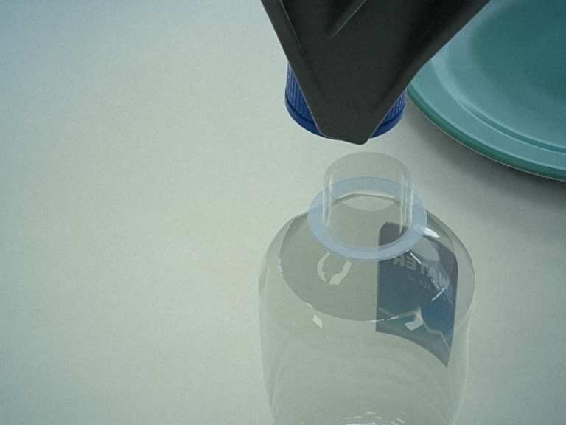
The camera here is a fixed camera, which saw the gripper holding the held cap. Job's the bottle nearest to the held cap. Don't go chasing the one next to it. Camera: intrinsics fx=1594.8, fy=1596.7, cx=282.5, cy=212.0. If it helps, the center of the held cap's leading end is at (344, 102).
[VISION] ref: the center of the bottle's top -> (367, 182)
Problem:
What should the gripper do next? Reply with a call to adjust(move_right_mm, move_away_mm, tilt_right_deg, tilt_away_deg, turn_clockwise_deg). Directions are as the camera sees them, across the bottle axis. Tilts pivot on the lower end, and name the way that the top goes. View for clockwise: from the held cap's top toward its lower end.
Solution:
adjust(6.2, 0.9, -4, -1, 0)
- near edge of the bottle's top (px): (367, 213)
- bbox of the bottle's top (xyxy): [323, 152, 412, 213]
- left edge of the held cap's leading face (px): (284, 98)
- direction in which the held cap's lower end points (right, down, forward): [-0.04, 0.72, 0.69]
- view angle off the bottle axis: 47°
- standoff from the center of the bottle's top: 28.0 mm
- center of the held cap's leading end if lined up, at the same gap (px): (369, 99)
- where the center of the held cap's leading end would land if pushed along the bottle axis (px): (344, 184)
